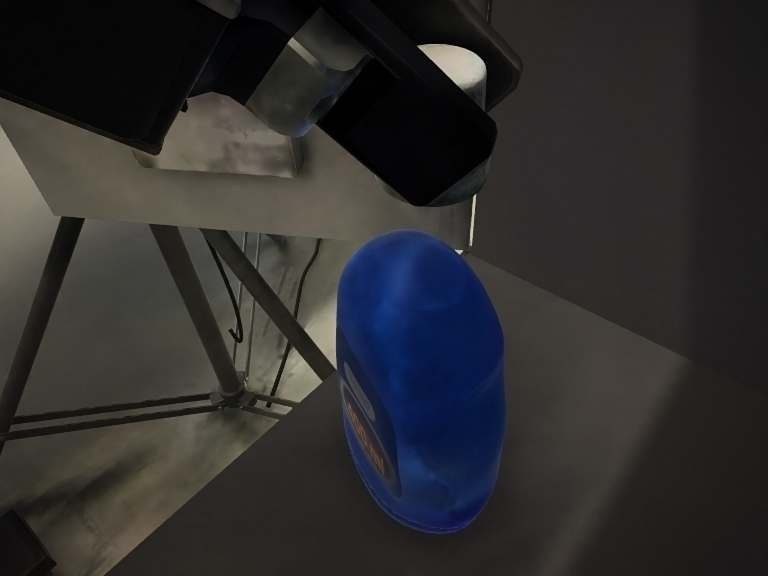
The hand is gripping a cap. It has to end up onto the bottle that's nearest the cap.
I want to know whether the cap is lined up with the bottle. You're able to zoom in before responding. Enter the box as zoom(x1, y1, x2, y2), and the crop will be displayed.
zoom(320, 10, 630, 320)
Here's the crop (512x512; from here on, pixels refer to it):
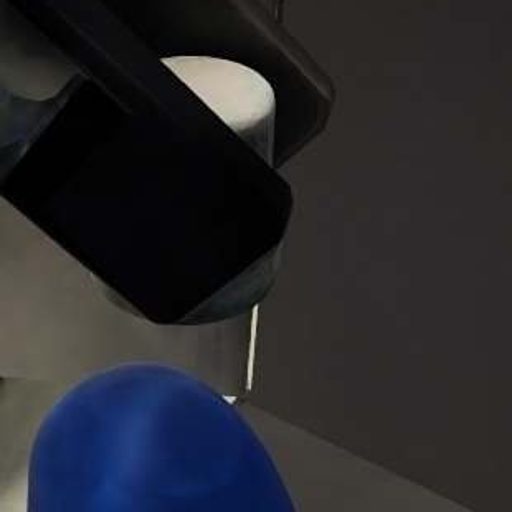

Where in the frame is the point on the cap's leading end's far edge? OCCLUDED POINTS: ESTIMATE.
[182, 214]

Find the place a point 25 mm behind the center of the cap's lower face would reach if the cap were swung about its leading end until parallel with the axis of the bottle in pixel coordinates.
[186, 86]

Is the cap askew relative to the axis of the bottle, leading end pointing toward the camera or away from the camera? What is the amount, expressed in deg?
away, 2 degrees

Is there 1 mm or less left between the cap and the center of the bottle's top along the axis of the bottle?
no

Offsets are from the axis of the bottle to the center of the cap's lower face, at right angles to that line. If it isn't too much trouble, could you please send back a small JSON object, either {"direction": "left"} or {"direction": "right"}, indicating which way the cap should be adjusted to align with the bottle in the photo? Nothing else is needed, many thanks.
{"direction": "left"}

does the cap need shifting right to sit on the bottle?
no

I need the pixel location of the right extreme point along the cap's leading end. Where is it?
[277, 267]

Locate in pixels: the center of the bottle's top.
[151, 401]

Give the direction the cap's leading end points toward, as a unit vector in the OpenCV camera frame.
[0.02, 0.67, 0.74]

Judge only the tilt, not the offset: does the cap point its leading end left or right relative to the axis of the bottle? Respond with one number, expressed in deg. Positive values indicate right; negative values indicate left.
-1

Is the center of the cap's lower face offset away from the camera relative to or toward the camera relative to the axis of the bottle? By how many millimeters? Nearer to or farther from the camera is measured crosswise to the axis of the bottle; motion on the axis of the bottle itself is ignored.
toward, 2.5 mm

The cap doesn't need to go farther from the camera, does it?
Yes, it does.

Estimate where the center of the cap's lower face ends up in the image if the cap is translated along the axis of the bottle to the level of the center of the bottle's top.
[181, 412]

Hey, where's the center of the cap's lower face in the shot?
[183, 267]

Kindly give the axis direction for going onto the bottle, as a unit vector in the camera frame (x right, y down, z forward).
[0.05, 0.70, 0.71]
